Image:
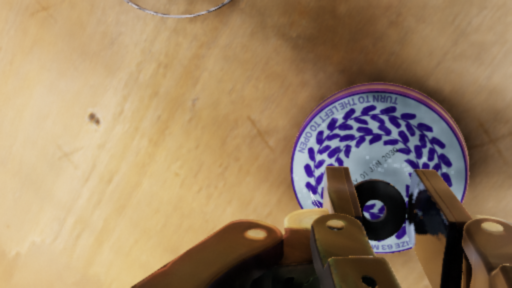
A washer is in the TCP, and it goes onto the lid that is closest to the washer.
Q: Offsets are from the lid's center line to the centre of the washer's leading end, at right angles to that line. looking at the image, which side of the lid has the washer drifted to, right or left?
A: right
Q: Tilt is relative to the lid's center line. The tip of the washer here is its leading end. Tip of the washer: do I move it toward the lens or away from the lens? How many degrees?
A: Toward the lens, 7°
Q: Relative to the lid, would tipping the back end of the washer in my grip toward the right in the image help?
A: No
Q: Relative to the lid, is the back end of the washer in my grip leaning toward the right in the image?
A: Yes
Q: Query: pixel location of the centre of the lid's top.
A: (375, 173)
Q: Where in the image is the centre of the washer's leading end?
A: (373, 208)
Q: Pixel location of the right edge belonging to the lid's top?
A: (446, 182)
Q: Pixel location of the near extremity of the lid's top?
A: (382, 107)
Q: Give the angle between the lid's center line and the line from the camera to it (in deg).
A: 19 degrees
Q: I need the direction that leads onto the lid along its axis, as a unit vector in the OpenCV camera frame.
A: [0.24, -0.28, 0.93]
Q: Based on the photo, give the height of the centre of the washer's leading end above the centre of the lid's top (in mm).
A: 34.5 mm
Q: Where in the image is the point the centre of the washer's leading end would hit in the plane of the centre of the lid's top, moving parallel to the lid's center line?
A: (377, 172)
